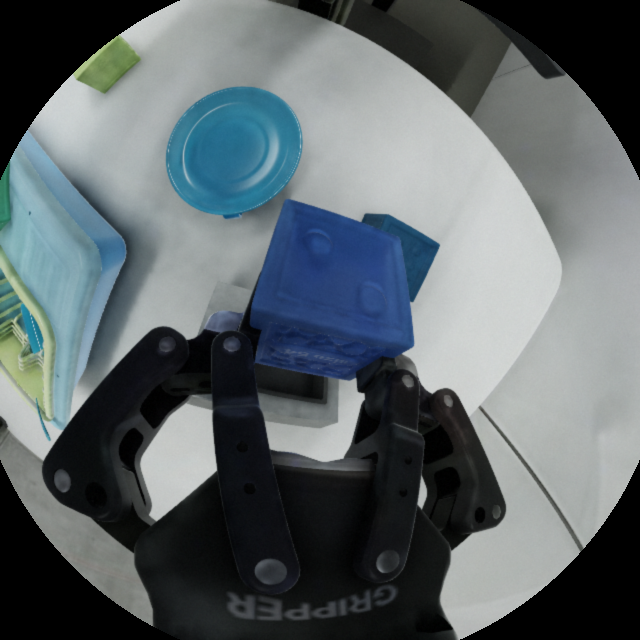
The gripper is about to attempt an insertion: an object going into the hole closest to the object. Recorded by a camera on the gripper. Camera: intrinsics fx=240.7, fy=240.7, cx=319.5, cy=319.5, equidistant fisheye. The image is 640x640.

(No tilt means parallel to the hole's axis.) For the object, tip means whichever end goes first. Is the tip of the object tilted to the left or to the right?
The tip is tilted to the right.

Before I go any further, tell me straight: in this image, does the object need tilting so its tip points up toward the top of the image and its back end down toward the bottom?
No

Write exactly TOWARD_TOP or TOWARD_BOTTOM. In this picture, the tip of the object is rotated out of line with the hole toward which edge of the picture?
TOWARD_TOP

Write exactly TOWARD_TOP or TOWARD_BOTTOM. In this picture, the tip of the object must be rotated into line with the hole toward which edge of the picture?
TOWARD_BOTTOM

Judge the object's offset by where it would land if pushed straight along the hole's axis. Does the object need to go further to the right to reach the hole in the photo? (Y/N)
Y

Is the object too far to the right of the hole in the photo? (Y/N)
N

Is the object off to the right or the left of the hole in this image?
The left
